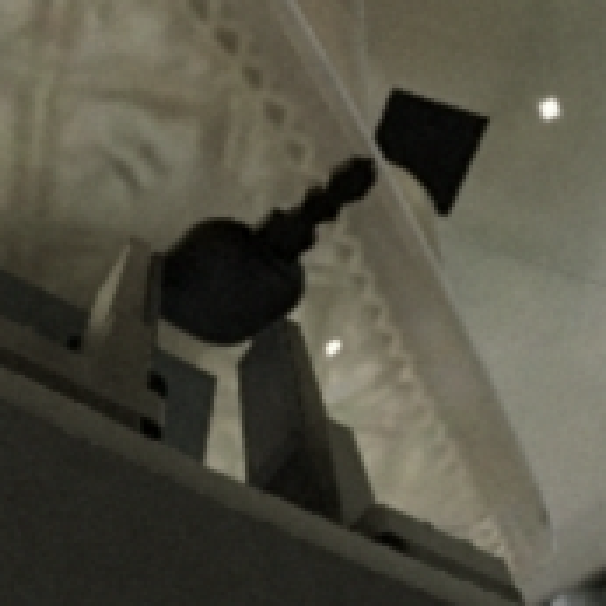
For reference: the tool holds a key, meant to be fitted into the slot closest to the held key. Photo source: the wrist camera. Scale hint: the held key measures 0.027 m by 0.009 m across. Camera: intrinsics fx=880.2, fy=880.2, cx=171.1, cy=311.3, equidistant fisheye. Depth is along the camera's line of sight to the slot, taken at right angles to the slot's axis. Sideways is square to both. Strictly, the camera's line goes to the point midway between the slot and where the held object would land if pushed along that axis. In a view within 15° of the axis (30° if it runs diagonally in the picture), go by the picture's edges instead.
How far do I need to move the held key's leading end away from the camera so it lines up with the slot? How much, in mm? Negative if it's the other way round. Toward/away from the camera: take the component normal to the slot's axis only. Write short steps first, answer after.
Leading end at [180, 318], slot at [117, 372]
Gap along the axis ≈ 19.8 mm
Pushed straight in, it lands at [133, 350]
Its miss has a component of 25.9 px farther from the camera
Scale that way ≈ 3.36 px/mm
Offset = 25.9 / 3.36 = 7.7 mm
Answer: -7.7
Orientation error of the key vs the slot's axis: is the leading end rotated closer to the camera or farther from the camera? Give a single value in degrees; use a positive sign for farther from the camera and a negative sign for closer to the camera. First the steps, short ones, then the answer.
Leading end at [180, 318]
50 mm back along its center line: [311, 213]
If it were straight, that would be at [338, 214]
The difference has a component of 20.1 px closer to the camera
At about 3.24 px/mm, that's 20.1 / 3.24 = 6.2 mm
Its rear end leans asin(6.2 / 50) = 7° that way, so its leading end points farther from the camera
Answer: 7
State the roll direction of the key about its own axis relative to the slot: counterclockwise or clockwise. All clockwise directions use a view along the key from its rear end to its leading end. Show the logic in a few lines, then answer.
Across its leading end, its midline runs from [147, 299] to [213, 337]
Matched to the slot, that would run from [145, 303] to [214, 333]
So it's rolled about 7° clockwise
Answer: Clockwise
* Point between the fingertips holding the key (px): [200, 311]
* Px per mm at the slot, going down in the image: 4.3
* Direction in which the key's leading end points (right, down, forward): [-0.45, 0.37, 0.81]
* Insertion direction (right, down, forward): [-0.56, 0.38, 0.74]
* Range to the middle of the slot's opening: 20.3 cm
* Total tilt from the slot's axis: 8°
